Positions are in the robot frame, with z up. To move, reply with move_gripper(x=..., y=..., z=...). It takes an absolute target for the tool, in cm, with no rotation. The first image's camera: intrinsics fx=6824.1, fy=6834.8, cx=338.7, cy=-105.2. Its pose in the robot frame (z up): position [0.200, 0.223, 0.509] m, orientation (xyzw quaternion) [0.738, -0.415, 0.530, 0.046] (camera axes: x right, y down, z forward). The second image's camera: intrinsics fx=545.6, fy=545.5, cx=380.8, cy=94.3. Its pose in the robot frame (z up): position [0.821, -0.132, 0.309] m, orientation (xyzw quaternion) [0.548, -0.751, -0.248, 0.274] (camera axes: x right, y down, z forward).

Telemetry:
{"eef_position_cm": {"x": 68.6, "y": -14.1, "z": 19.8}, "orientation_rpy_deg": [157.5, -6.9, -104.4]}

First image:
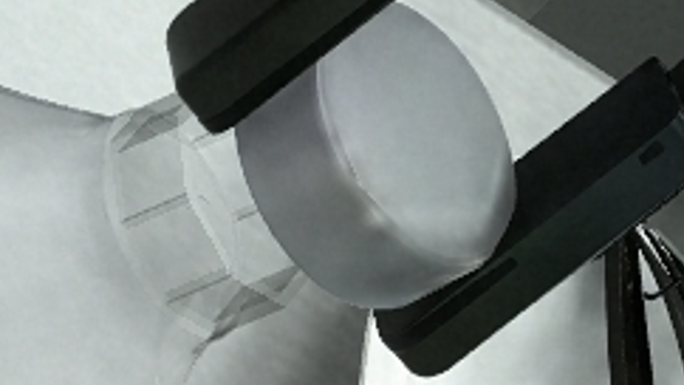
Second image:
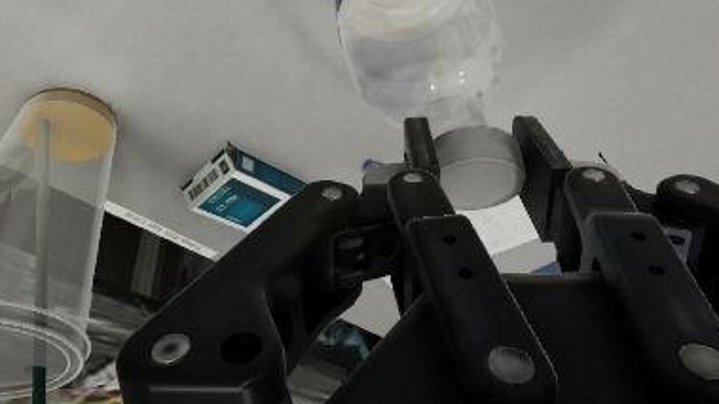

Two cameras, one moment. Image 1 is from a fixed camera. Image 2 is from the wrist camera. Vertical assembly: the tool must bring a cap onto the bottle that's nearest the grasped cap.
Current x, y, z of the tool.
{"x": 68.6, "y": -14.1, "z": 19.8}
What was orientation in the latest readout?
[157.5, -6.9, -104.4]
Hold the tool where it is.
move_gripper(x=68.6, y=-14.1, z=19.8)
